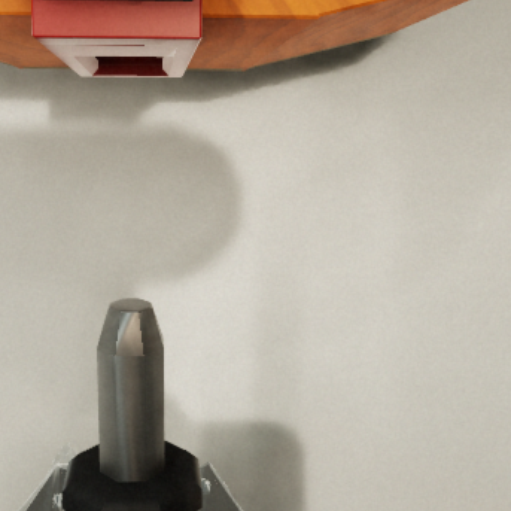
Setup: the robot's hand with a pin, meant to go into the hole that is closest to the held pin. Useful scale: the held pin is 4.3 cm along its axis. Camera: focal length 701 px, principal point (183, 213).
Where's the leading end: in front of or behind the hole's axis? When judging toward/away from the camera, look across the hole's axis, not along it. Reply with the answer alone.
In front

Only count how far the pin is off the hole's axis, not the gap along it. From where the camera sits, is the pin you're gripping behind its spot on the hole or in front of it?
In front

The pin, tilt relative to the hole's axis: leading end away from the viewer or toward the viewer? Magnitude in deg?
Toward, 4 degrees

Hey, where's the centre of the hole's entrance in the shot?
(126, 66)

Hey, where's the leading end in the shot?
(130, 303)

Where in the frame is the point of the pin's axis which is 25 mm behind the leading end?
(133, 492)

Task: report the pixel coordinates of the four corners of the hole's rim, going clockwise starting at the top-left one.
(78, 56), (167, 56), (163, 74), (95, 74)

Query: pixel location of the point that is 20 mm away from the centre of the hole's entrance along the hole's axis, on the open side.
(128, 215)

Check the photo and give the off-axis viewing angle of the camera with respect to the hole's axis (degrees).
85 degrees

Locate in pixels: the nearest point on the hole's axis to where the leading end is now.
(129, 282)

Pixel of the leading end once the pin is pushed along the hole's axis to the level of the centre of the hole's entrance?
(127, 56)
